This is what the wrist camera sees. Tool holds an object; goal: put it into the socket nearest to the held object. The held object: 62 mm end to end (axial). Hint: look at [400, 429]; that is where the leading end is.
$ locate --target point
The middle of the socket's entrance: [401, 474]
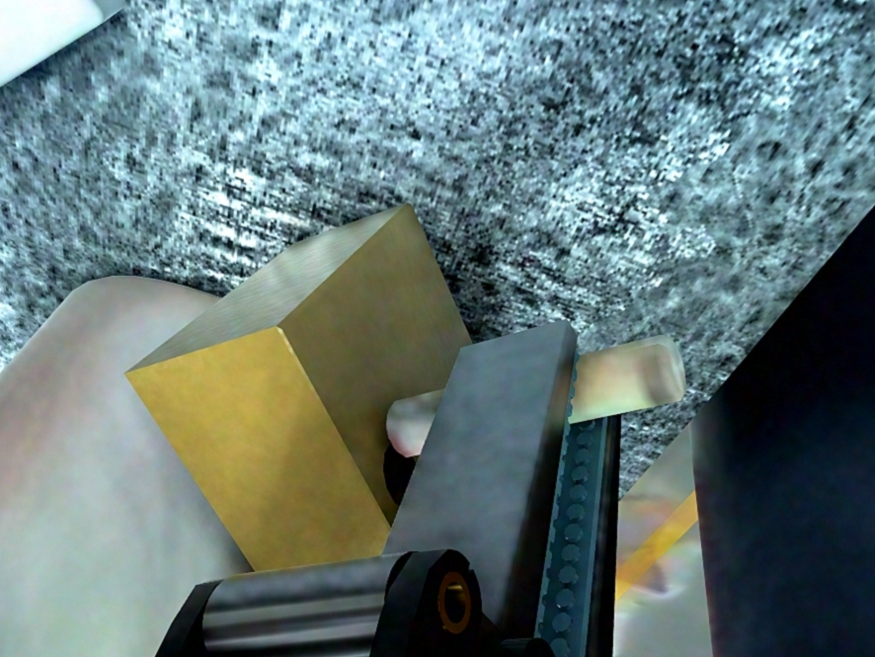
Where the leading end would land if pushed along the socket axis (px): [392, 431]
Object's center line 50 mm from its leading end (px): [615, 380]
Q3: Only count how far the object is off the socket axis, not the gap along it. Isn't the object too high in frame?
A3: Yes
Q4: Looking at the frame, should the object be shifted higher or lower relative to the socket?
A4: Lower
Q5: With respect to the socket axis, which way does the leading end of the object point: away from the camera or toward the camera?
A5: Away
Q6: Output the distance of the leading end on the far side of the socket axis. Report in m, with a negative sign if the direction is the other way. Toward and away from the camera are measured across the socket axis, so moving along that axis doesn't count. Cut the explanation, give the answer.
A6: -0.0001
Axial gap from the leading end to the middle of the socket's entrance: 0.0020 m
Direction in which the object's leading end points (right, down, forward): [-0.87, 0.22, 0.45]
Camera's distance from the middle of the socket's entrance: 16.5 cm
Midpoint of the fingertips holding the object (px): [540, 393]
